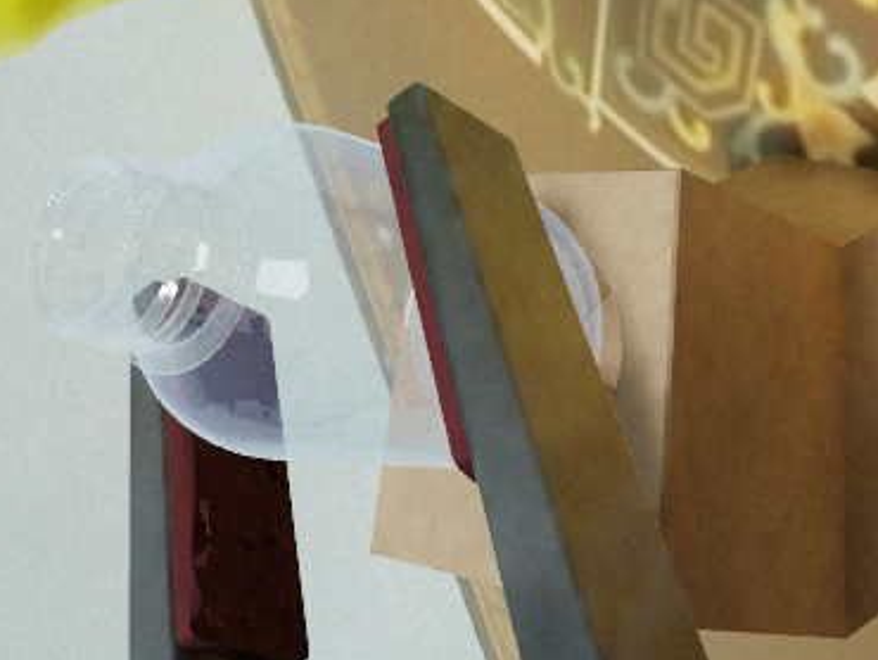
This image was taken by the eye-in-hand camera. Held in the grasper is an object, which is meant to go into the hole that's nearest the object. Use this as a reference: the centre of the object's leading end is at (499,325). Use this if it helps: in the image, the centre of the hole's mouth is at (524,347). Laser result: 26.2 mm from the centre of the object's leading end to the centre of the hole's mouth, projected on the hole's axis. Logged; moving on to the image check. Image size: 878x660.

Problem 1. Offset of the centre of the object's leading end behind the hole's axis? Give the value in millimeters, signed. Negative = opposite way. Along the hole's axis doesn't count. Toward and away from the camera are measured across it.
-15.6

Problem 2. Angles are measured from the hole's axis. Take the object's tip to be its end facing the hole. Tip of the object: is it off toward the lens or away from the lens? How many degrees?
Away from the lens, 6°

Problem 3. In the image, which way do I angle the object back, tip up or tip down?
Tip down

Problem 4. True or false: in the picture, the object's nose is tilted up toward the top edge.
True

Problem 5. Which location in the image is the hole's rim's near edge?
(618,375)

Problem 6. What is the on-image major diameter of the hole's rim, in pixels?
246

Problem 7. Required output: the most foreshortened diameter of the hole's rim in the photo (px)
182

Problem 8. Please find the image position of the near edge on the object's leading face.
(606,355)

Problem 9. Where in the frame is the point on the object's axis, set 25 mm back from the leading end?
(387,303)

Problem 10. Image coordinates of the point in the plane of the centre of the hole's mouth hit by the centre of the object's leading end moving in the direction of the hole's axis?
(607,357)
